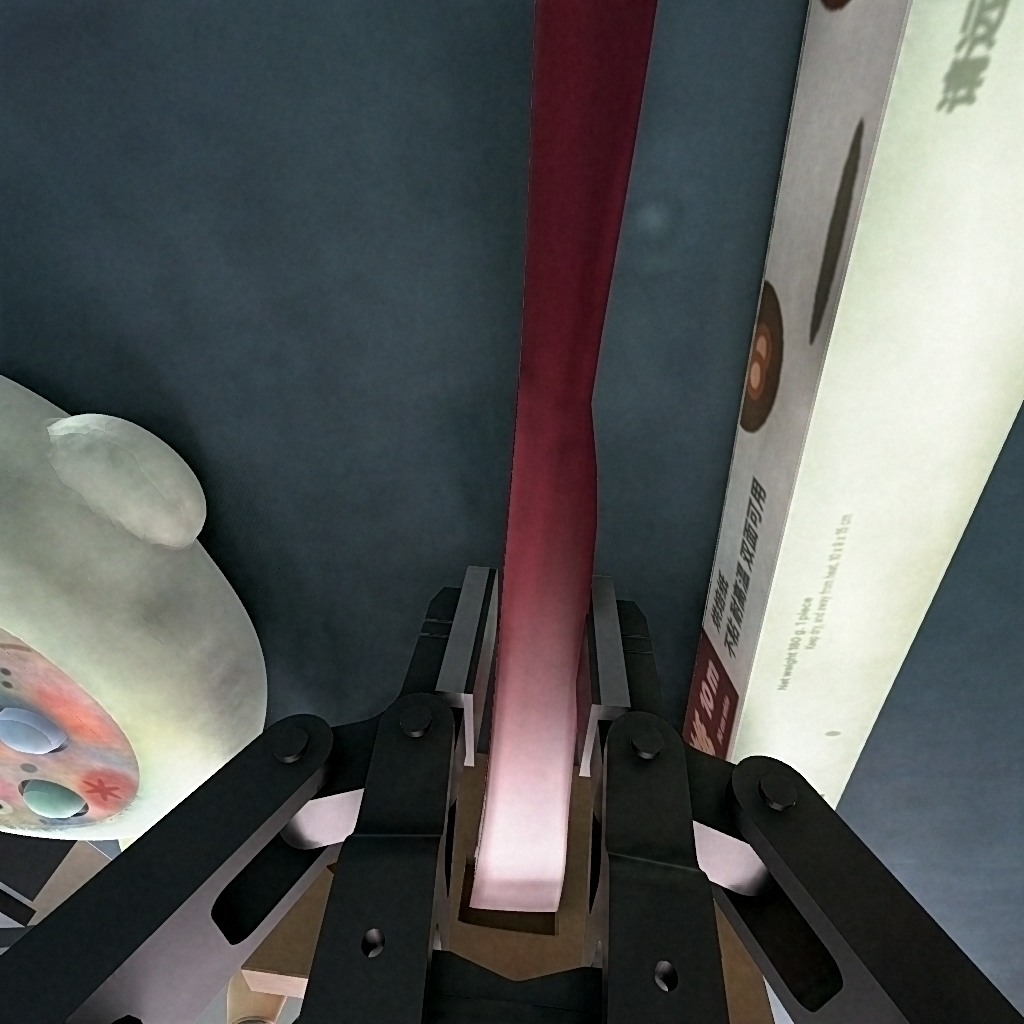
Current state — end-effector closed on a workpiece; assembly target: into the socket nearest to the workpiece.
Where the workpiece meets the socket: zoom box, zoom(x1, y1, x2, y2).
zoom(350, 670, 650, 970)
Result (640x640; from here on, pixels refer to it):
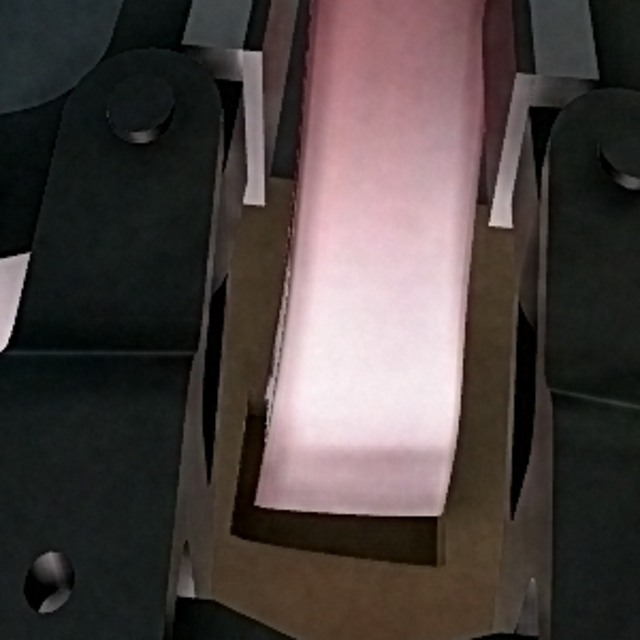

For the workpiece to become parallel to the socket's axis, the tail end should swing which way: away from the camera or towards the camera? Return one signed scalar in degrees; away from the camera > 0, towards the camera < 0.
1
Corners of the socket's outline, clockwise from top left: (249, 386), (446, 413), (445, 570), (227, 539)

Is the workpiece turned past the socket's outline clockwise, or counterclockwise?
counterclockwise

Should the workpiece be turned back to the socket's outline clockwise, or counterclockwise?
clockwise

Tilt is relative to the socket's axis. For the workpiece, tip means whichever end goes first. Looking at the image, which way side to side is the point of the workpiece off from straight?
Right
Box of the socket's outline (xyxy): [227, 386, 446, 570]
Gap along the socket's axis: 4.4 mm
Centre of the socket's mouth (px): (342, 473)

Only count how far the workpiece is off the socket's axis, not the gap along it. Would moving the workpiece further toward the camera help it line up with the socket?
Yes

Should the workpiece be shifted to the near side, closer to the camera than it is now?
Yes
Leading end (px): (349, 451)
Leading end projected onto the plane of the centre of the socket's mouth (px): (347, 462)
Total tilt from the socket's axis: 3°
